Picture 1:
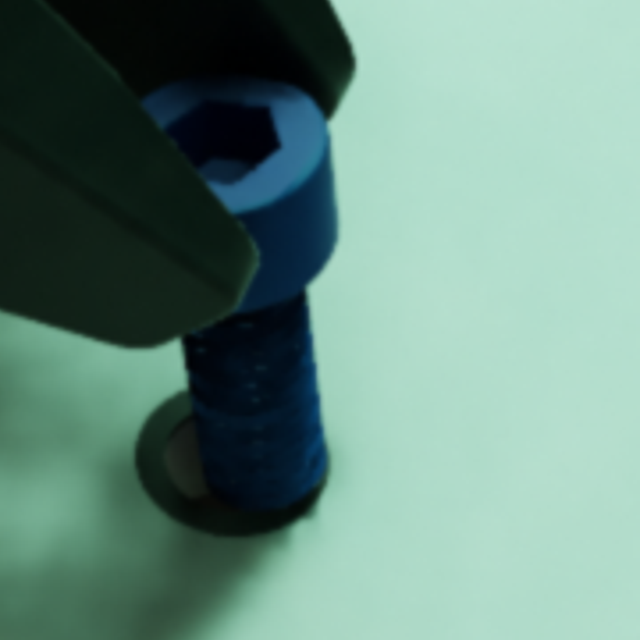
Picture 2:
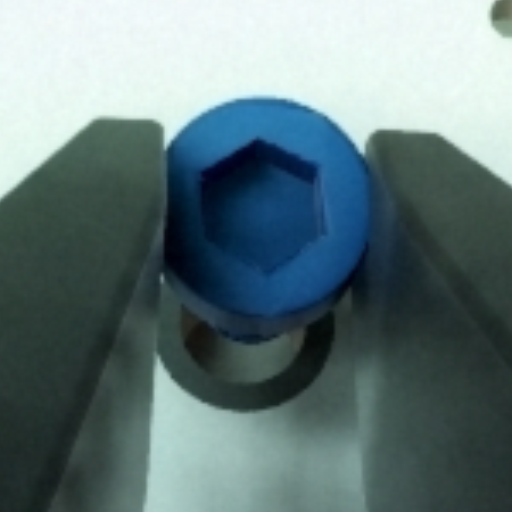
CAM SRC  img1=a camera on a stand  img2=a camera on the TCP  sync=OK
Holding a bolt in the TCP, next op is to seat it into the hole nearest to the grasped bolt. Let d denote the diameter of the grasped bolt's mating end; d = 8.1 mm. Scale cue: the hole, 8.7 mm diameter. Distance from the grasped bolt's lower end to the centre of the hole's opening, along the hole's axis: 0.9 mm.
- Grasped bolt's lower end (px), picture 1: [264, 466]
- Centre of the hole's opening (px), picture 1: [232, 457]
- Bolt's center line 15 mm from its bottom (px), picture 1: [241, 303]
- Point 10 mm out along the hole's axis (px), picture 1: [242, 360]
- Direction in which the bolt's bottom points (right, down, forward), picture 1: [0.12, 0.69, 0.72]
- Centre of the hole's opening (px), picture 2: [242, 322]
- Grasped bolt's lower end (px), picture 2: [251, 285]
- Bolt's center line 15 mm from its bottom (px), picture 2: [256, 246]
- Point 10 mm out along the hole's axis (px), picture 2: [248, 273]
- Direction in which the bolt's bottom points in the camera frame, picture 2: [0.02, 0.27, 0.96]
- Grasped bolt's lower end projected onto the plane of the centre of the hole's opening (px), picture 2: [250, 289]
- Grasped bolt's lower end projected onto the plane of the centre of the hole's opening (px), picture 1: [263, 475]
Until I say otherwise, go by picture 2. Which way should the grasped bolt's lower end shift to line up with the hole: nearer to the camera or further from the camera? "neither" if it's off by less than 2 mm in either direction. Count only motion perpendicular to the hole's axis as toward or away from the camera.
Nearer
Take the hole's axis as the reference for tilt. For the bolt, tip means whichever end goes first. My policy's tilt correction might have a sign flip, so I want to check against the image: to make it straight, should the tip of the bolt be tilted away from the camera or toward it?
The tip should be tilted toward the camera.
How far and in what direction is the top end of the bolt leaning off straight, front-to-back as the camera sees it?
10.5° toward the camera
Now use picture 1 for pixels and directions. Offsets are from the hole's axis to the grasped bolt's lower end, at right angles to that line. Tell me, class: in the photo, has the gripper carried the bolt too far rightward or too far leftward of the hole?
It has carried it too far rightward.
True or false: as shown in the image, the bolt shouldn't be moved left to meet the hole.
False
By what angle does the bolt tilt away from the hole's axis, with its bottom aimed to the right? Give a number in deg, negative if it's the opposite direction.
9.8
